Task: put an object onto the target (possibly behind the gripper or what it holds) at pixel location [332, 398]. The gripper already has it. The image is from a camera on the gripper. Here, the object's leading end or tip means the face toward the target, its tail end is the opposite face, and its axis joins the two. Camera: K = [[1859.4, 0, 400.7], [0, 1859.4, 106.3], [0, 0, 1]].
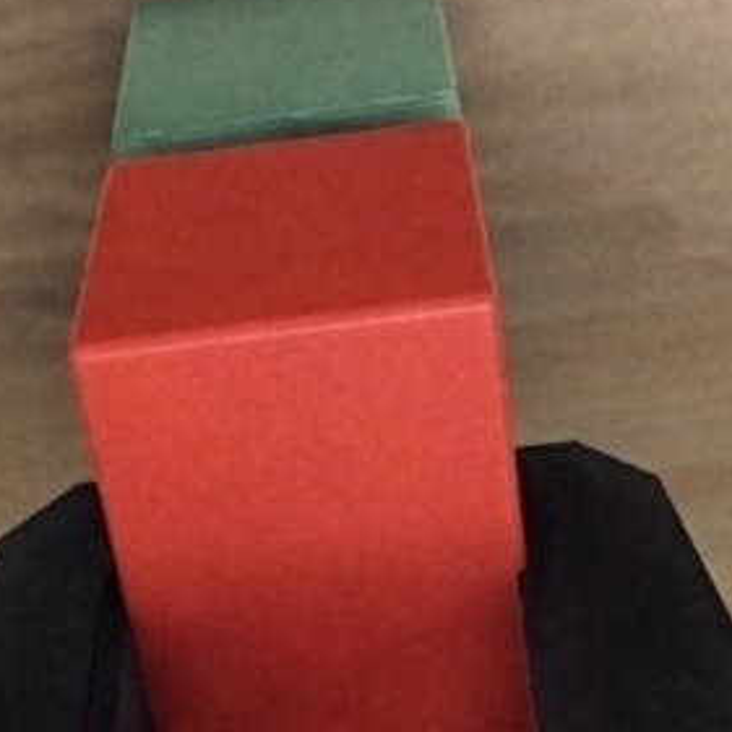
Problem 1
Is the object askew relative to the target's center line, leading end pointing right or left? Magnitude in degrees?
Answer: Right, 1 deg

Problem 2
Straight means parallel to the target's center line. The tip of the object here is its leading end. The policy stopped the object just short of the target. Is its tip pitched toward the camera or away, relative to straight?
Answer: Its tip is pitched away from the camera.

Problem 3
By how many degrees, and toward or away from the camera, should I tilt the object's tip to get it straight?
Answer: 2 degrees, toward the camera.

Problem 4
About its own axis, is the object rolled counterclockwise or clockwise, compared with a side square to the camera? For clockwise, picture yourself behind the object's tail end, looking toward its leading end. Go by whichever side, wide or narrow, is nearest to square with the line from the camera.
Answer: Counterclockwise
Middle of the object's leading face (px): (333, 435)
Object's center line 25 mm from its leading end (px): (337, 621)
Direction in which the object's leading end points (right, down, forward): [-0.05, -0.42, 0.91]
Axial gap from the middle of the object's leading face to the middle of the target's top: 0.0057 m
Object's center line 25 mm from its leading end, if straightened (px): (342, 631)
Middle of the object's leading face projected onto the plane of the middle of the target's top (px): (331, 398)
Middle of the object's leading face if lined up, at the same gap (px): (333, 435)
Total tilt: 2 deg
